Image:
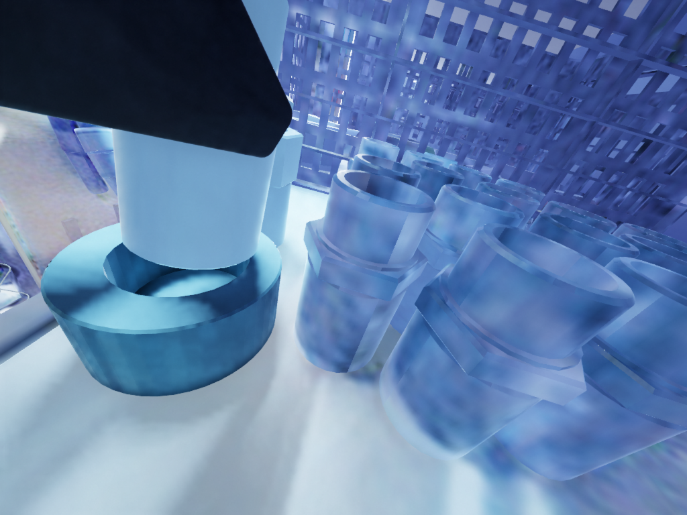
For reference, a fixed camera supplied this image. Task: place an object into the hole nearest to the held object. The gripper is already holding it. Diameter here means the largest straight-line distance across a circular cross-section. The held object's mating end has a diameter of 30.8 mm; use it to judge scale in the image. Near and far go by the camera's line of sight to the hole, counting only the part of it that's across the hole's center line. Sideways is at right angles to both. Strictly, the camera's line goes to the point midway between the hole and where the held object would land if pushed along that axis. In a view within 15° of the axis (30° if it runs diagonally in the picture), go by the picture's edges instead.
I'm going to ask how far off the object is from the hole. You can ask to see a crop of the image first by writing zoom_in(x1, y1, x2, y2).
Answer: zoom_in(40, 70, 340, 370)
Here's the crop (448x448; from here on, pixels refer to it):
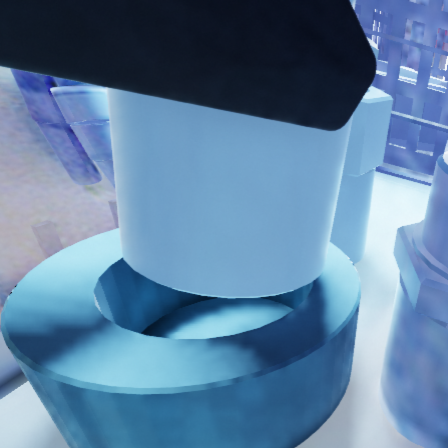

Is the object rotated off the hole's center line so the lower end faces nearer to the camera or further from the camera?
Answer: nearer

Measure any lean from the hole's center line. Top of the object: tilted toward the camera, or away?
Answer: Away

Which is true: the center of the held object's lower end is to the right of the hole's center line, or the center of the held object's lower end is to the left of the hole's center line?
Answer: right

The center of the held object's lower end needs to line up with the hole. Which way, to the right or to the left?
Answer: left

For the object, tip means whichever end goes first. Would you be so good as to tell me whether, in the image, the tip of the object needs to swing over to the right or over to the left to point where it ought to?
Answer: It needs to swing 8° over to the right.
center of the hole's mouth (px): (218, 276)
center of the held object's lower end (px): (236, 254)
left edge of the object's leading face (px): (122, 249)
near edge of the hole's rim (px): (223, 336)
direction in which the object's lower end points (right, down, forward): [-0.32, 0.85, 0.42]
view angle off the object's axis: 62°
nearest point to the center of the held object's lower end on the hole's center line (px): (214, 251)
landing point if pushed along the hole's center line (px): (239, 278)
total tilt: 8°
